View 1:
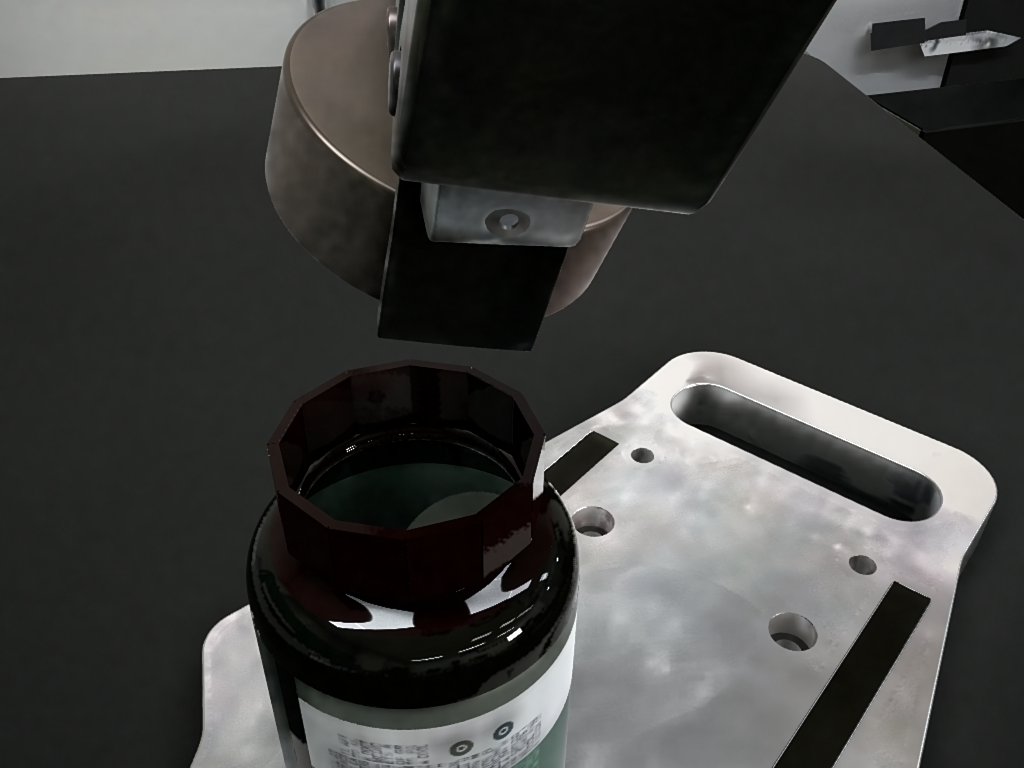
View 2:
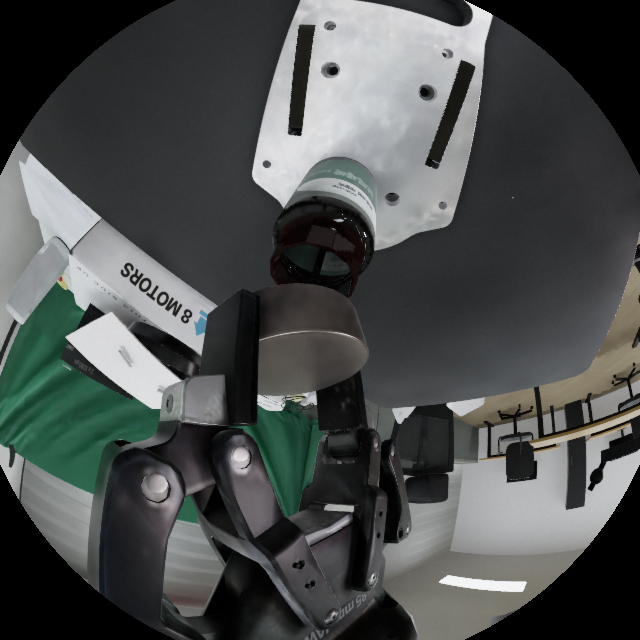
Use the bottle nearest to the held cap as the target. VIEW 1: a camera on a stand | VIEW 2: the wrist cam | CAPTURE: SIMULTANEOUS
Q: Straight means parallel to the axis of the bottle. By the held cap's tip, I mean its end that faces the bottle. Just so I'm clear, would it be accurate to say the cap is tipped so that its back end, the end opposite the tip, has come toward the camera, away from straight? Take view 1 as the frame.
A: Yes
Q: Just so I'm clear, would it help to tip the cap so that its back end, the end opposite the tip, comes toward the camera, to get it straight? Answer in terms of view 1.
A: No
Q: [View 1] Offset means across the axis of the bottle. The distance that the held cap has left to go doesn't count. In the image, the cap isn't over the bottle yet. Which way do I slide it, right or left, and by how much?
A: Left, 8 mm
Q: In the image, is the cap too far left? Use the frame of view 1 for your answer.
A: No
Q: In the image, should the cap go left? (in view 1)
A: Yes
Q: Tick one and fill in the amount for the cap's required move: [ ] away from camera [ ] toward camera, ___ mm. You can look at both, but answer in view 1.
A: Toward camera, 9 mm
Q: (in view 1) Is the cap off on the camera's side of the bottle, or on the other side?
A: the other side
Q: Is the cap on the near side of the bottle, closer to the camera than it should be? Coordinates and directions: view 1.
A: No
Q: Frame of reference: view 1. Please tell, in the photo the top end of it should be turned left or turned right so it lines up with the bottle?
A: left
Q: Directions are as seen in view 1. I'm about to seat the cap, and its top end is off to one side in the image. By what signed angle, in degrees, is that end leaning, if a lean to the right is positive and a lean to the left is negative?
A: 17°
